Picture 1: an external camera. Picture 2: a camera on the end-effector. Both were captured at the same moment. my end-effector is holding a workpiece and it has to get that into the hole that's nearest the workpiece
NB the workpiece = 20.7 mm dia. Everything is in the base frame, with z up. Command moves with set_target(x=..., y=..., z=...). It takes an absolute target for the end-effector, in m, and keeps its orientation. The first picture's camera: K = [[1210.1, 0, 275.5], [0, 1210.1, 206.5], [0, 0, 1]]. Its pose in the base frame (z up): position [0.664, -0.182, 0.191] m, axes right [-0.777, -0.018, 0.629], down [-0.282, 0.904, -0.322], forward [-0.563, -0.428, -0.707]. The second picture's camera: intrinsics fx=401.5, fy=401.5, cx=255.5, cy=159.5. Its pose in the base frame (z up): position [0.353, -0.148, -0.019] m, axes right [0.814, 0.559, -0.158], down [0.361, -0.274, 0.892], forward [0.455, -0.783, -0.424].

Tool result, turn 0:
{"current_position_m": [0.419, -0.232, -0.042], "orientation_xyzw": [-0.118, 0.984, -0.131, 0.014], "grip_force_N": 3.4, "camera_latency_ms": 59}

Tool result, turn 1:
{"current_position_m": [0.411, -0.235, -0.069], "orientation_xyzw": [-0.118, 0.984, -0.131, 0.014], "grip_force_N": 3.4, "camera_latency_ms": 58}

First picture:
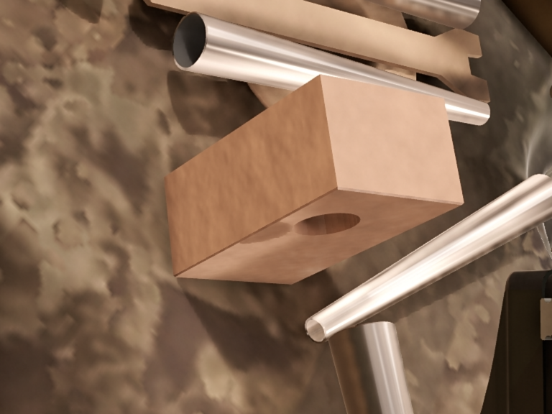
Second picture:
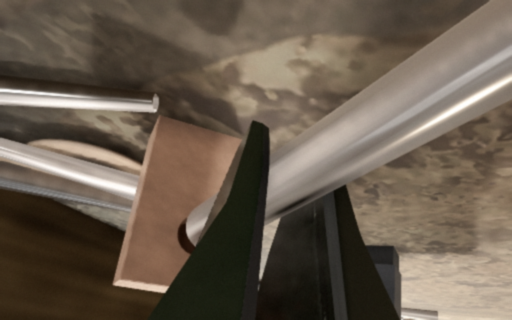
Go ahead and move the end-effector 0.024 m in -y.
set_target(x=0.411, y=-0.259, z=-0.069)

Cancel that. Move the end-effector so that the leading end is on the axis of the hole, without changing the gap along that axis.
set_target(x=0.415, y=-0.234, z=-0.073)
